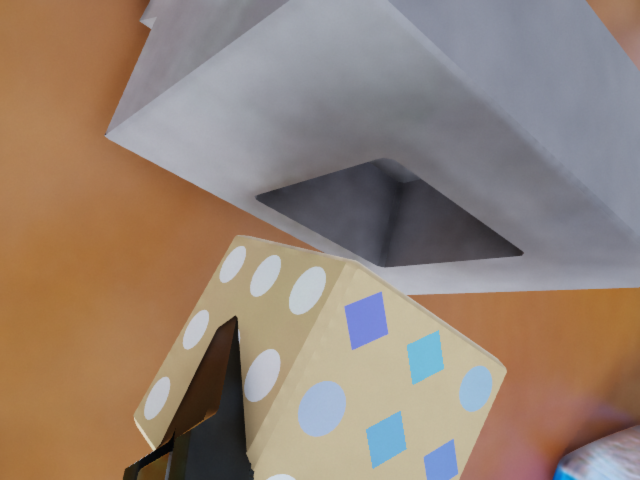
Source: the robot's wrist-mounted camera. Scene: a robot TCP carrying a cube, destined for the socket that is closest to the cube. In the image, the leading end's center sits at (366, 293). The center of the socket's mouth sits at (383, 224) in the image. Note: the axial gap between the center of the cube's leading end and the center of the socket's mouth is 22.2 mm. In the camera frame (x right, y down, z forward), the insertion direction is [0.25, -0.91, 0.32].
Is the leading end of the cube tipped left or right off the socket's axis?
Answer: Right
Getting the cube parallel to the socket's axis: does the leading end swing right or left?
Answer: Left
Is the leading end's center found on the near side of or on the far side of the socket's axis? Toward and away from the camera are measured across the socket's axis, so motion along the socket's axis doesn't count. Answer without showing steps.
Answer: Near side
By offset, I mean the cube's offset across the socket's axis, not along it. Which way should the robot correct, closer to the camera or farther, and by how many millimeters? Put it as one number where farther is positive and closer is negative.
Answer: +9 mm
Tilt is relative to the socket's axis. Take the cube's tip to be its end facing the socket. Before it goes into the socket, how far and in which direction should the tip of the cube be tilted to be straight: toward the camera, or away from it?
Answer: 6.5° away from the camera
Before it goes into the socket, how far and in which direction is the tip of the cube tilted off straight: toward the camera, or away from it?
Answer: 6.5° toward the camera
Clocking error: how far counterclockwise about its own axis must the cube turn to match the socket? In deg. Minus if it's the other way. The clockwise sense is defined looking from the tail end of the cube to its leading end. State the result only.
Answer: -0.9
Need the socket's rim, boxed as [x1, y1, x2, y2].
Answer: [250, 155, 528, 268]
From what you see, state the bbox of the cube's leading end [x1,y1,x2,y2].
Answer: [236, 229, 513, 366]
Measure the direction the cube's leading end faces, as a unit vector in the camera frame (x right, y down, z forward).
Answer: [0.46, -0.87, 0.19]
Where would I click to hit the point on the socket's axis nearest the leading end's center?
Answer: (365, 302)
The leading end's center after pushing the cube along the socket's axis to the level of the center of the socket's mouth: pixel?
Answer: (385, 211)
